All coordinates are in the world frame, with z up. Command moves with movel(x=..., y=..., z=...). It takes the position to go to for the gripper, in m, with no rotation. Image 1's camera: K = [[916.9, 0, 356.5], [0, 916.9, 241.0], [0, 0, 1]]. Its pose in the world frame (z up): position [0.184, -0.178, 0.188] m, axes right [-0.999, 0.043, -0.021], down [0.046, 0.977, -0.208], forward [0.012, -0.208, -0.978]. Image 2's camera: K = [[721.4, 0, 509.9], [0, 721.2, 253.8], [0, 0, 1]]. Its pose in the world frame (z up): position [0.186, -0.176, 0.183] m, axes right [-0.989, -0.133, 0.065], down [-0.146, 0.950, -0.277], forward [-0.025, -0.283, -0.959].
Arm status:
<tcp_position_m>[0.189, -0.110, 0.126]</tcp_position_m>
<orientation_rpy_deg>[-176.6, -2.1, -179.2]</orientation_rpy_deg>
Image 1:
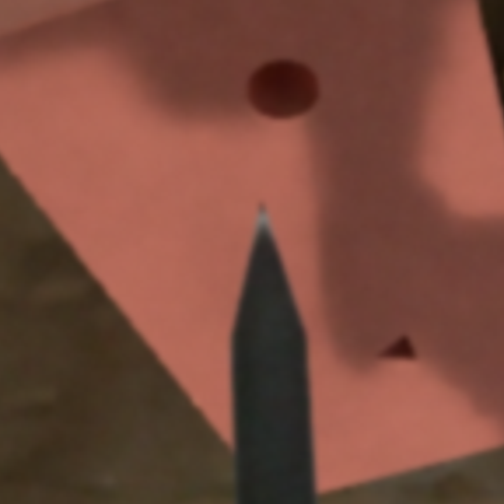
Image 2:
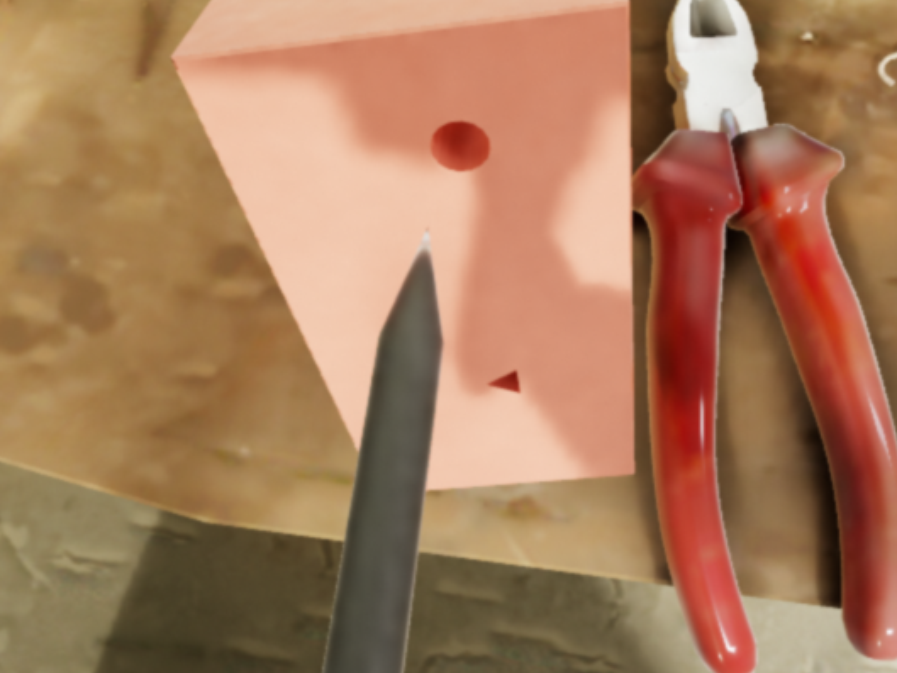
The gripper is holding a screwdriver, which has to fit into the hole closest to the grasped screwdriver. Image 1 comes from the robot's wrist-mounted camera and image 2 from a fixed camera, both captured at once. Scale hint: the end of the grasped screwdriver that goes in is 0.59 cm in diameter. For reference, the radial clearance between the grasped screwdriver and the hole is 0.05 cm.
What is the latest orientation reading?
[-176.6, -2.1, -179.2]
